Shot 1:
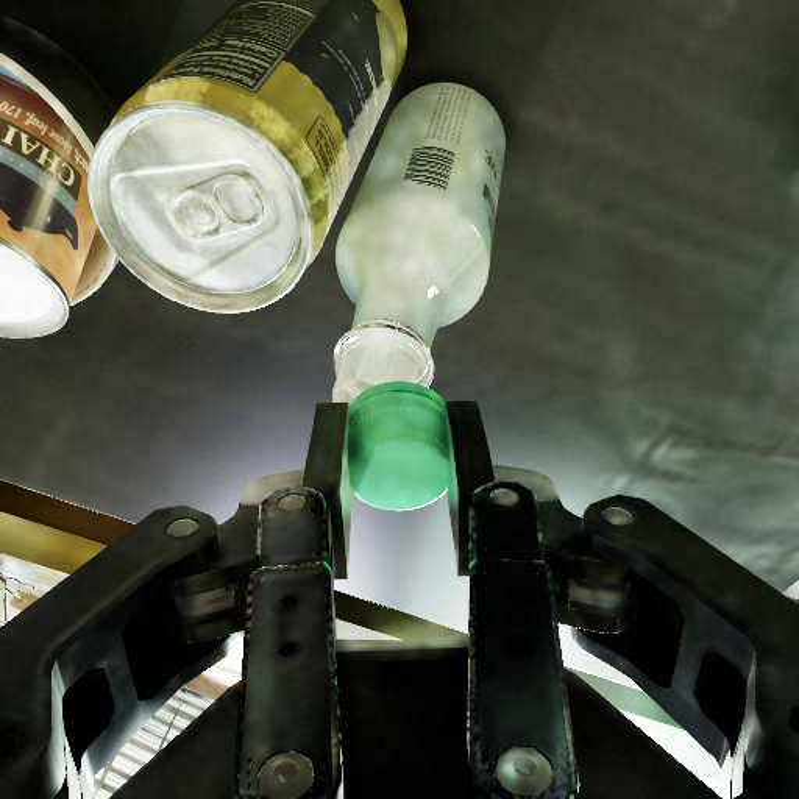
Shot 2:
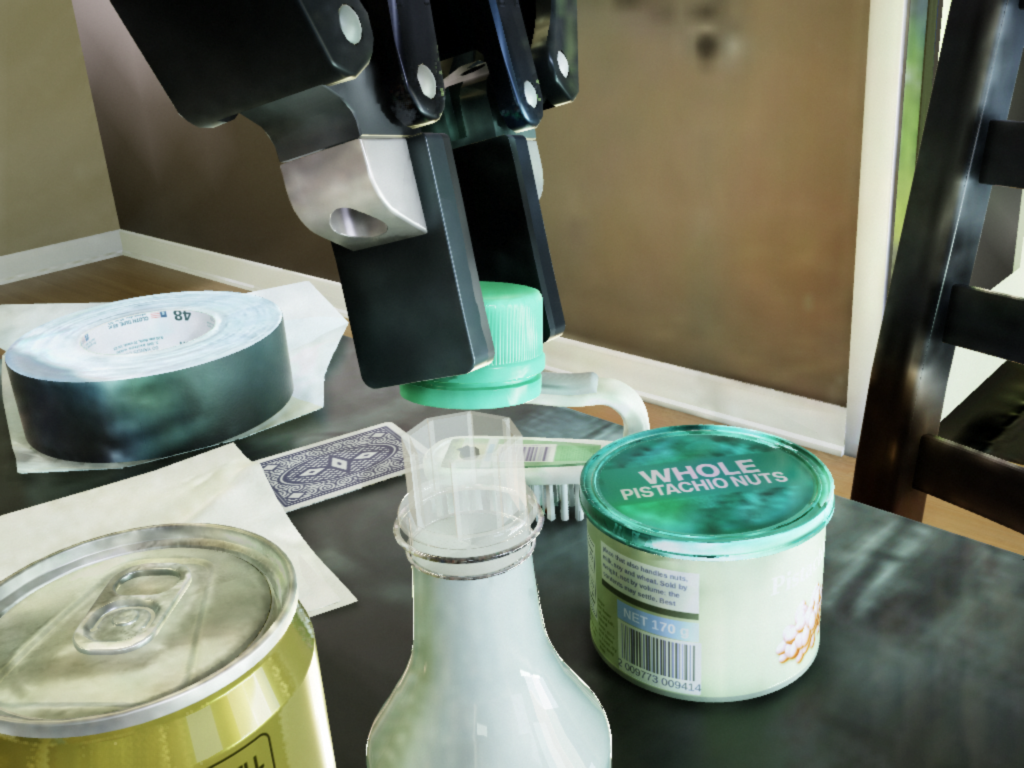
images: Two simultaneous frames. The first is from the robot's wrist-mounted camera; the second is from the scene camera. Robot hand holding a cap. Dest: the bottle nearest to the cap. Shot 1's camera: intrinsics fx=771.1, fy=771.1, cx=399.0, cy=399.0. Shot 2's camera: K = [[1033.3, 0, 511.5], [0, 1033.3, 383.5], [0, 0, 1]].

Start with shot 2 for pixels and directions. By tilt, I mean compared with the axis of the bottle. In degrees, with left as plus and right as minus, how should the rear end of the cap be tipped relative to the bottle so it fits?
+4°

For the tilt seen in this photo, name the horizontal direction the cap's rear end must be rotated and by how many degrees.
Left, 4°

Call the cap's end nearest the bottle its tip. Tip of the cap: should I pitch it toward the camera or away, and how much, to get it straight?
Away, 9°

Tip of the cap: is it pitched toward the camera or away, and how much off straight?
Toward, 9°

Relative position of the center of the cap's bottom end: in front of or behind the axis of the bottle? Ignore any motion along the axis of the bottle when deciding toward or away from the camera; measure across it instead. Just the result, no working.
behind

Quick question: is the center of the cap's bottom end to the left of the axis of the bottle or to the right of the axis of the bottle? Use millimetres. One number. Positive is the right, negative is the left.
2.3
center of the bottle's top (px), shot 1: [371, 408]
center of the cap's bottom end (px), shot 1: [398, 420]
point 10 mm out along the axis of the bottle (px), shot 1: [363, 436]
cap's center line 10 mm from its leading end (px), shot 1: [398, 450]
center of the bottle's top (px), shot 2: [461, 435]
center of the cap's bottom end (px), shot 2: [470, 392]
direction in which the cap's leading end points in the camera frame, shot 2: [0.00, 0.97, 0.23]
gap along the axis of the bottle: 4.9 mm
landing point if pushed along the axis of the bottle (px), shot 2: [472, 417]
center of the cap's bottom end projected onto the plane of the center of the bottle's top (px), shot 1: [401, 406]
